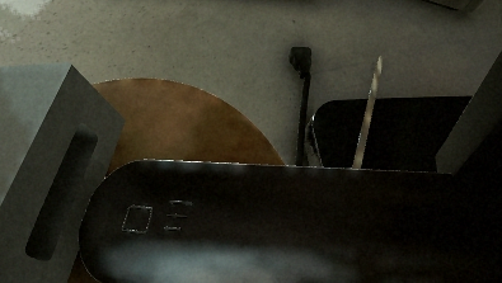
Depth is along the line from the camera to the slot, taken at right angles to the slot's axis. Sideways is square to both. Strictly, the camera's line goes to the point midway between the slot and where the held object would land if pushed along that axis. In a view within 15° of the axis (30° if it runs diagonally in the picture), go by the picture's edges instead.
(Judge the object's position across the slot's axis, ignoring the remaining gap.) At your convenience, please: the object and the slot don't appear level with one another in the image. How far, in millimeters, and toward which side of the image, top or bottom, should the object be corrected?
Toward the top, 5 mm

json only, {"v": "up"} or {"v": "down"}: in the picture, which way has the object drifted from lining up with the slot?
{"v": "down"}

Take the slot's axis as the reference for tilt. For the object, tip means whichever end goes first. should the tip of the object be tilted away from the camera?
no

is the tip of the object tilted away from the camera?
yes

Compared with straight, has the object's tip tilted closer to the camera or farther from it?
Farther from the camera.
